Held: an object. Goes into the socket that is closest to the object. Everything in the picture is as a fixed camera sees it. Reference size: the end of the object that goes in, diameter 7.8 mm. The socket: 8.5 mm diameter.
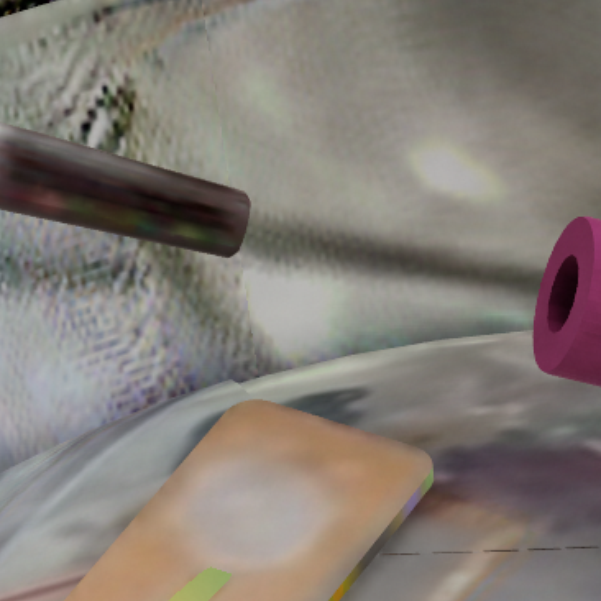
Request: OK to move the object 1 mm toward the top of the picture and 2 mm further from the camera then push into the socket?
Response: No. That move goes the wrong way. Swing the object's back end 3.0° nearer to the camera, pivoting on its leading end. Move the object 1 mm toward the top of the picture and 2 mm nearer to the camera. Then slide it straight in.
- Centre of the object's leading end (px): [243, 226]
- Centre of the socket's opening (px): [562, 294]
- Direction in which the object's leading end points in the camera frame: [0.97, 0.23, 0.11]
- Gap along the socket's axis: 34 mm
